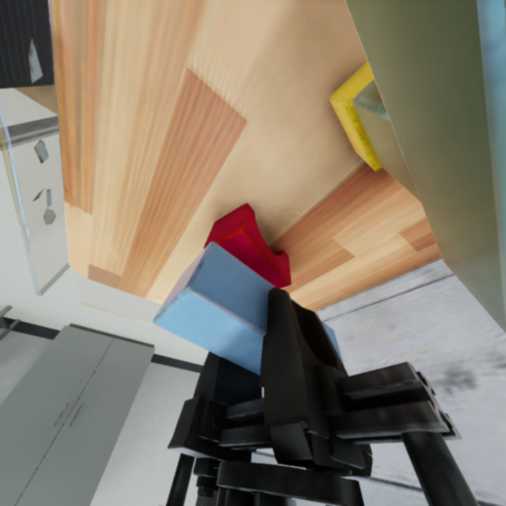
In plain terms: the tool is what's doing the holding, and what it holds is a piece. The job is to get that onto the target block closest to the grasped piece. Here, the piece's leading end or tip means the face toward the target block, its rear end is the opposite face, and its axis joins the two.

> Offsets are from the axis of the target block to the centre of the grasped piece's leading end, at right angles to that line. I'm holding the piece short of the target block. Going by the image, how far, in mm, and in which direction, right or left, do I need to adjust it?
9.3 mm, left

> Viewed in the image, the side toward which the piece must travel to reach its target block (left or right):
Left

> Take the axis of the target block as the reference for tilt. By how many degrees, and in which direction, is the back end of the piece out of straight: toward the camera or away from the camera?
10°, toward the camera

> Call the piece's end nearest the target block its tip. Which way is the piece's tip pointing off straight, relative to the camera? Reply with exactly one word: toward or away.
away

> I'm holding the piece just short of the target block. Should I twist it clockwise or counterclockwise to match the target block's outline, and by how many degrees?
Clockwise, 14 degrees.

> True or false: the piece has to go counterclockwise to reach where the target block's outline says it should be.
False.
